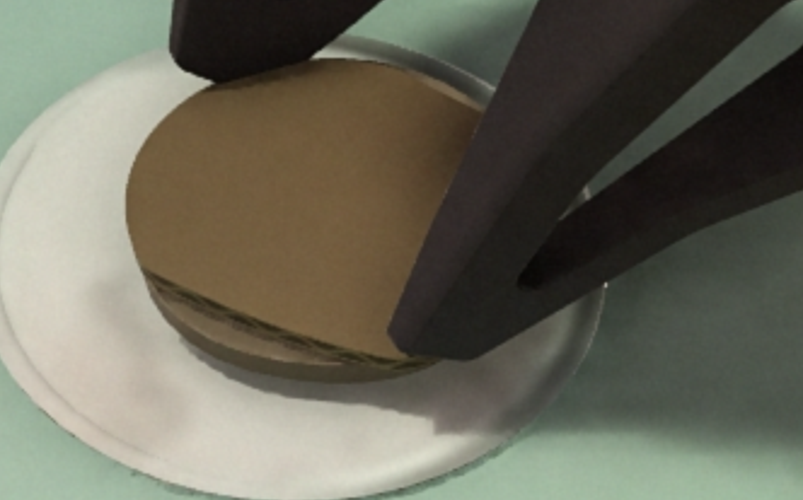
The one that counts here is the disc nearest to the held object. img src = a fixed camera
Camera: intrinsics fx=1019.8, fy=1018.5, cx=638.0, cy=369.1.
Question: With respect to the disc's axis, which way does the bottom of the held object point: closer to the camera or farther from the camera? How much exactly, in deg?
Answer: Farther, 0.7°
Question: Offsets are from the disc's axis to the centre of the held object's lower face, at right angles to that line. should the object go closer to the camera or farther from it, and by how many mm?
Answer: farther from the camera, 4.5 mm
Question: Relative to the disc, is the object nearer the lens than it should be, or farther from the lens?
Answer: Nearer
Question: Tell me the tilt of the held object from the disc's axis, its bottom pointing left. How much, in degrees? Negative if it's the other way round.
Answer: 0.7
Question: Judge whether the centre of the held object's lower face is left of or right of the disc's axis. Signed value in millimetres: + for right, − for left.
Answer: 0.7
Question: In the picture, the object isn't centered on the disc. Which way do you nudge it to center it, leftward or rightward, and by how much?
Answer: Leftward, 0.7 mm
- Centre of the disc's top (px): (340, 193)
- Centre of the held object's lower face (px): (345, 211)
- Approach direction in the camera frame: [-0.21, 0.55, 0.81]
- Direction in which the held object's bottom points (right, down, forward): [-0.22, 0.54, 0.81]
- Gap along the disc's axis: 1.5 mm
